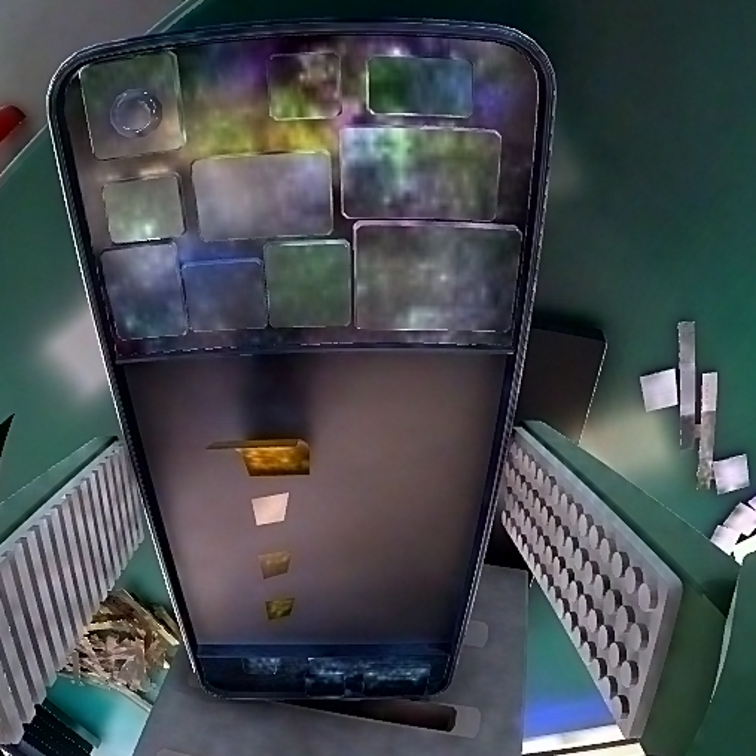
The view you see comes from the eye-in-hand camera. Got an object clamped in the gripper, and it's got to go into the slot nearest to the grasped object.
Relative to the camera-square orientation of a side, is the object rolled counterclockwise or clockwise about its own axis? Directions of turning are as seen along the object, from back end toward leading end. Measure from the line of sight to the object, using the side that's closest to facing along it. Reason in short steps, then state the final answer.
Across its leading end, its midline runs from [217, 691] to [433, 690]
Square to the camera, that would run from [216, 693] to [433, 687]
So it's rolled about 2° clockwise
Final answer: clockwise

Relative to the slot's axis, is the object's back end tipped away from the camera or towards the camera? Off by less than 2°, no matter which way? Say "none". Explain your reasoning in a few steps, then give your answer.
Leading end at [325, 692]
50 mm back along its center line: [322, 585]
If it were straight, that would be at [321, 585]
The difference has a component of 0.3 px away from the camera
At about 3.15 px/mm, that's 0.3 / 3.15 = 0.1 mm
Its back end leans asin(0.1 / 50) = 0° that way
Final answer: none

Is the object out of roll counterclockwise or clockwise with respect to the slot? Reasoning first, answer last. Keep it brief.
Across its leading end, its midline runs from [217, 691] to [433, 690]
Matched to the slot, that would run from [221, 672] to [433, 710]
So it's rolled about 12° counterclockwise
Final answer: counterclockwise

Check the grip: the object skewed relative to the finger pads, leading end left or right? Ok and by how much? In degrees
1° left

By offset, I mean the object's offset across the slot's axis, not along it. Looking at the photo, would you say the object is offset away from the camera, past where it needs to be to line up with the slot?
Yes

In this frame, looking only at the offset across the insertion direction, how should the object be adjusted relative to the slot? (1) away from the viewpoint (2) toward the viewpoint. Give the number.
2

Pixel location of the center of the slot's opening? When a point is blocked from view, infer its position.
[330, 699]

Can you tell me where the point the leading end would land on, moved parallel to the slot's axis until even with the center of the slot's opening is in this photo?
[325, 695]
